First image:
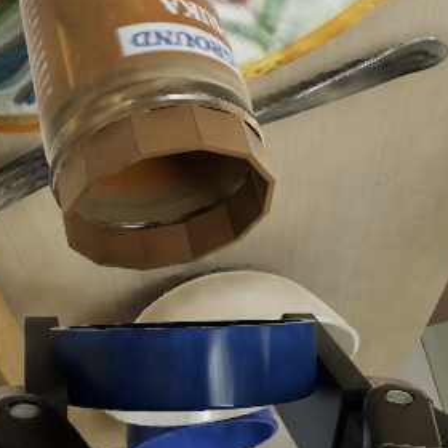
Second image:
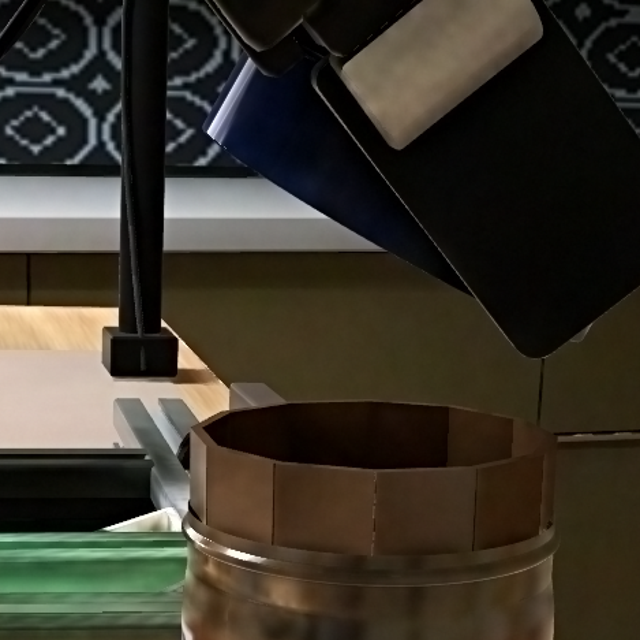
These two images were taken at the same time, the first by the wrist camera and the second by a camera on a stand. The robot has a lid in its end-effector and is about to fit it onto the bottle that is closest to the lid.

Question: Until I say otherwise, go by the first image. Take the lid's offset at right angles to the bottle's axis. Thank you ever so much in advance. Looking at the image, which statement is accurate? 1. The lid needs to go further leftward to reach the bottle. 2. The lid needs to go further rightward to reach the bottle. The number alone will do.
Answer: 2
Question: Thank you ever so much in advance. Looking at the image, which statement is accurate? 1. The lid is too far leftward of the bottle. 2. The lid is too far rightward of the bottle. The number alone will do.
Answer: 1
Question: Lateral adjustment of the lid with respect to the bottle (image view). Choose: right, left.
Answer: Right
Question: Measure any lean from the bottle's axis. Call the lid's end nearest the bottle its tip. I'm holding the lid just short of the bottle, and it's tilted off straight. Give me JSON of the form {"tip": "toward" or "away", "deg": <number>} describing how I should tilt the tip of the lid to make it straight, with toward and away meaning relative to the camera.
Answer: {"tip": "away", "deg": 24.8}
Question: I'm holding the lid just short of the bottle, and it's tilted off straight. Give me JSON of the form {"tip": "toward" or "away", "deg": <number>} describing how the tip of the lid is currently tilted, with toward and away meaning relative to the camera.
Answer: {"tip": "toward", "deg": 24.8}
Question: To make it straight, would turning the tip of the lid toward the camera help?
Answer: No
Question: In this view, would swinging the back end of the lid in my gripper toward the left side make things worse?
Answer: Yes
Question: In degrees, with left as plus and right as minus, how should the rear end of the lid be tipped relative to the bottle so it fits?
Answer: -11.2°
